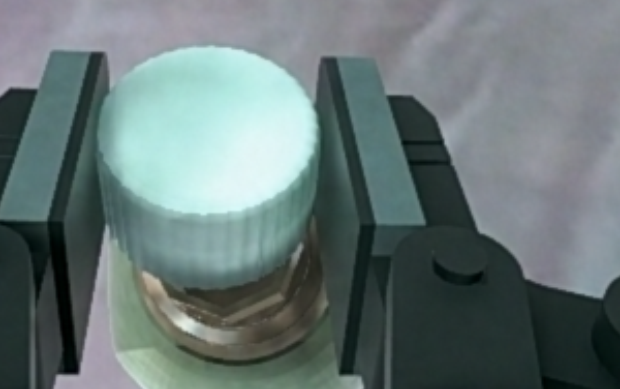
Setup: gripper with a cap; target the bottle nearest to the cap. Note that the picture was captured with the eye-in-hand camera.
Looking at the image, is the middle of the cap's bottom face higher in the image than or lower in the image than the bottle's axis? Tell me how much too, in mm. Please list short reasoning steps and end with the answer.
Bottom at x=209, y=199, bottle at x=221, y=238
Gap along the axis ≈ 14.2 mm
Pushed straight on, it lands at x=221, y=216
Its miss has a component of 22.1 px up in the image
Scale that way ≈ 6.53 px/mm
Offset = 22.1 / 6.53 = 3.4 mm
=> Higher, 3.4 mm

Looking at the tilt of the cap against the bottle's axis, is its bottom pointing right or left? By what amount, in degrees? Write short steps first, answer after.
Bottom at x=209, y=199
10 mm back along its center line: x=208, y=153
If it were straight, that would be at x=199, y=184
The difference has a component of 7.5 px right
At about 7.78 px/mm, that's 7.5 / 7.78 = 1.0 mm
Its back end leans asin(1.0 / 10) = 6° that way, so its bottom points left
=> Left, 6°

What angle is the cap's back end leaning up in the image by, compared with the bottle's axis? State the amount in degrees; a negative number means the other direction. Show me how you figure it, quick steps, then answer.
Bottom at x=209, y=199
10 mm back along its center line: x=208, y=153
If it were straight, that would be at x=199, y=184
The difference has a component of 32.3 px up in the image
At about 7.66 px/mm, that's 32.3 / 7.66 = 4.2 mm
Its back end leans asin(4.2 / 10) = 25° that way, so its bottom points down in the image
=> 25

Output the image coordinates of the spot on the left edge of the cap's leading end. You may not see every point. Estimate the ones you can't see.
x=104, y=194

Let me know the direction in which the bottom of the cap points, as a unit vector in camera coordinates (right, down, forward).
[-0.03, 0.62, 0.79]

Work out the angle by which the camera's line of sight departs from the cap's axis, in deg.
36°
